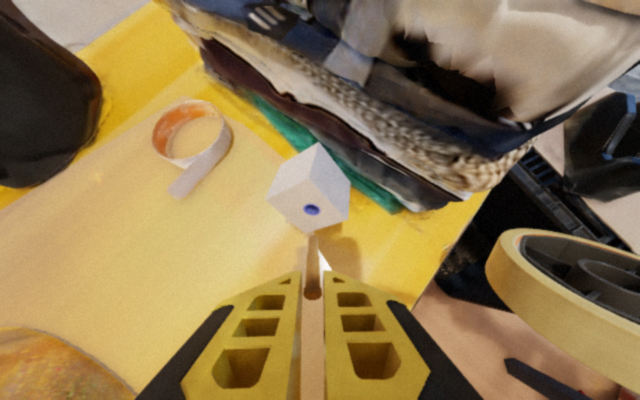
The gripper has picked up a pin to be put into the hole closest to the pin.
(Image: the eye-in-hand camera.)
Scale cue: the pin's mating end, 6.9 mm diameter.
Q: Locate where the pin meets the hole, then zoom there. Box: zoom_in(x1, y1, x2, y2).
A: zoom_in(240, 180, 370, 310)
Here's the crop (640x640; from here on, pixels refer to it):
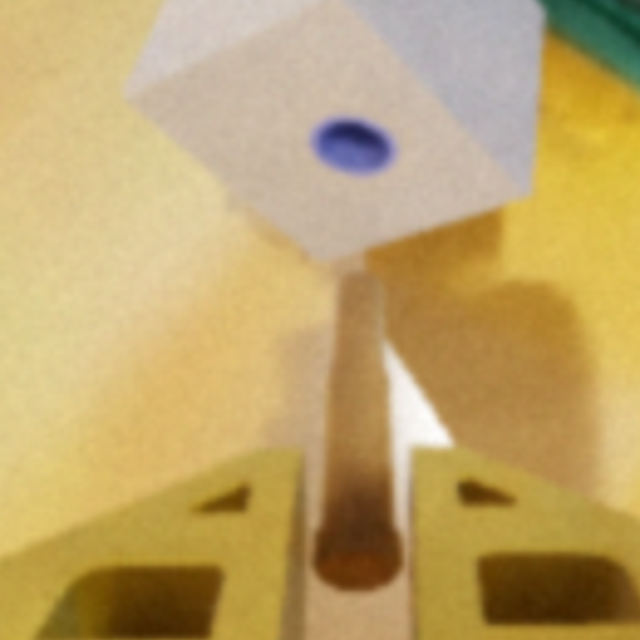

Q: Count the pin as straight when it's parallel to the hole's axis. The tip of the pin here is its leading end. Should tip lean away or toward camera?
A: toward

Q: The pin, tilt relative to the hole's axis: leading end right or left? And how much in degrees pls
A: left, 8°

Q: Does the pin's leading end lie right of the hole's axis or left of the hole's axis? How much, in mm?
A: right, 4 mm

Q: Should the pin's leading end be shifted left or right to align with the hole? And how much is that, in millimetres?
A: left, 4 mm

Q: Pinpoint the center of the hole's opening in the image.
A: [353, 146]

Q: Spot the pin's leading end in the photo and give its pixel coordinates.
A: [358, 284]

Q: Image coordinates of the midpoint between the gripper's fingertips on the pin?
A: [357, 478]

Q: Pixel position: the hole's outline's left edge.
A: [317, 139]

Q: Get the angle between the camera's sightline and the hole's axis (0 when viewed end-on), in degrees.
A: 51°

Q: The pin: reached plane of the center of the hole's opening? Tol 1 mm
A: no

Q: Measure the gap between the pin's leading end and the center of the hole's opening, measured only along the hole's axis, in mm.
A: 21 mm

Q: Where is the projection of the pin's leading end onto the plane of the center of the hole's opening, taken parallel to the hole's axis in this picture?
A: [385, 152]

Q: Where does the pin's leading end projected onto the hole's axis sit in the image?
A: [322, 278]
